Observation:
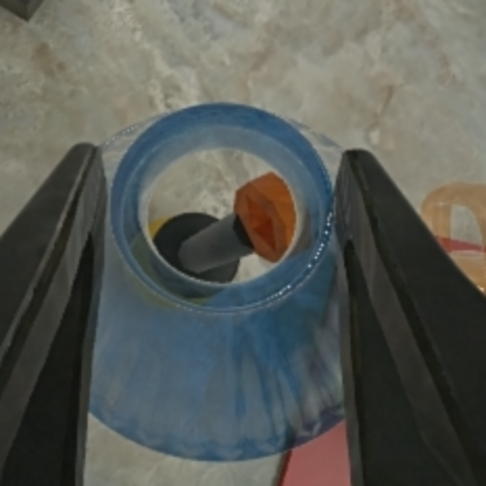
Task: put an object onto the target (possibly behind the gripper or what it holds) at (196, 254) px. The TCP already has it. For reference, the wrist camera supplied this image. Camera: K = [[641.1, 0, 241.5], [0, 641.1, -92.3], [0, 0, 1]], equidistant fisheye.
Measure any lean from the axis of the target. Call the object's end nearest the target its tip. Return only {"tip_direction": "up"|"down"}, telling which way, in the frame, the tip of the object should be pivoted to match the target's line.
{"tip_direction": "up"}
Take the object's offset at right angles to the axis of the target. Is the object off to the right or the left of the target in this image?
The left
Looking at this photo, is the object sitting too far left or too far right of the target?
It's sitting too far left.
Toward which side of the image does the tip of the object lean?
Right
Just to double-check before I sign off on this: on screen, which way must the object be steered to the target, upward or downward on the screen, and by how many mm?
Upward, 10.5 mm
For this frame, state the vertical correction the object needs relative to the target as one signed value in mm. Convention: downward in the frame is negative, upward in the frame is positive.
+10.5 mm
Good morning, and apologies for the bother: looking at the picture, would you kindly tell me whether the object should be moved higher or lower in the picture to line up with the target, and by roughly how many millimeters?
Higher, by 10.5 mm
